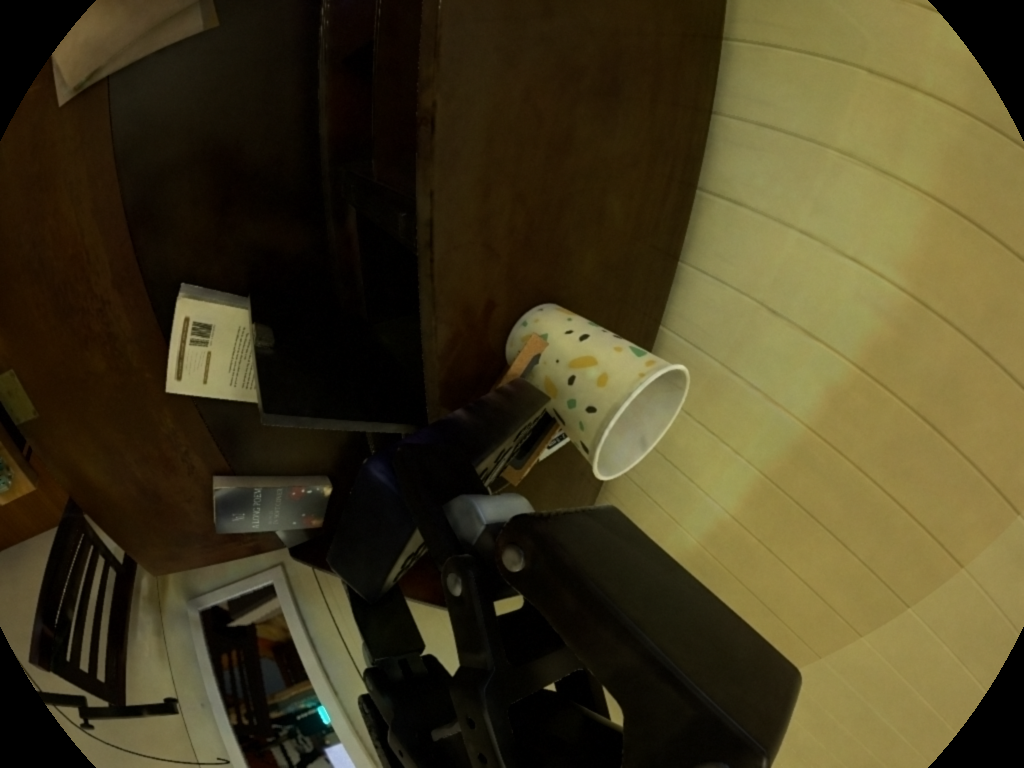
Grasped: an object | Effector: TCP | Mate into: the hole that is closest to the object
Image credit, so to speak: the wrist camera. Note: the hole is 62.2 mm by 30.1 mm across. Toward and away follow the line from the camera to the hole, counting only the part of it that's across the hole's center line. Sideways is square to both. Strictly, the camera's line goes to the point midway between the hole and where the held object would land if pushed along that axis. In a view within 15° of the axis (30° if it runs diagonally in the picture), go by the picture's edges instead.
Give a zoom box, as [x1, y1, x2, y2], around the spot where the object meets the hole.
[320, 230, 610, 520]
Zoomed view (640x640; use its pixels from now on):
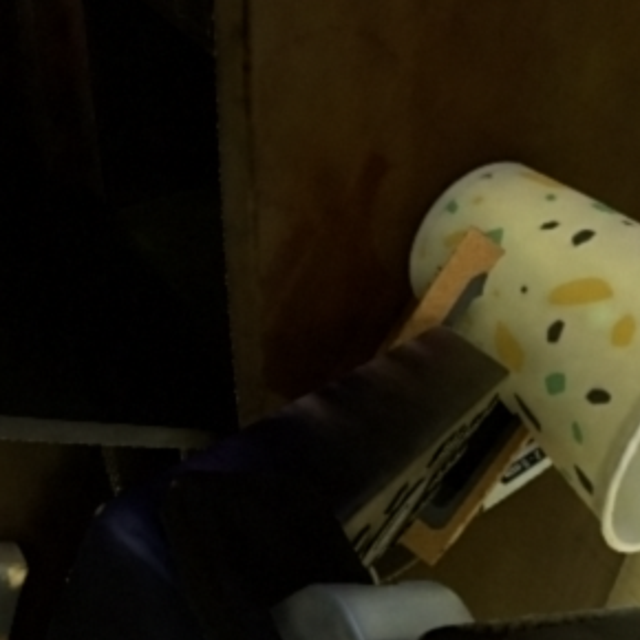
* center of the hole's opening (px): (460, 403)
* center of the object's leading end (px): (427, 425)
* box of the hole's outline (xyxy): [366, 288, 560, 512]
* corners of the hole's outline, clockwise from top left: (477, 288), (560, 348), (443, 512), (366, 453)
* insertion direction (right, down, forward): [0.30, -0.08, 0.95]
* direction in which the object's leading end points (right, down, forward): [0.33, -0.19, 0.92]
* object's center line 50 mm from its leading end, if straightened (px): (361, 463)
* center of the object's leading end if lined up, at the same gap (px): (440, 414)
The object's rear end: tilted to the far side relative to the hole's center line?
yes
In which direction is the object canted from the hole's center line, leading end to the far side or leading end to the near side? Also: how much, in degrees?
near side, 5°
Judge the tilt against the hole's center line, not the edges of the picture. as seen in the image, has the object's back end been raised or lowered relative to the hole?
it's been lowered.
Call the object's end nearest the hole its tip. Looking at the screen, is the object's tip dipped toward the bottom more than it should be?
No
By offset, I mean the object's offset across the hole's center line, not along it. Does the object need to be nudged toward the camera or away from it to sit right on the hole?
Toward it
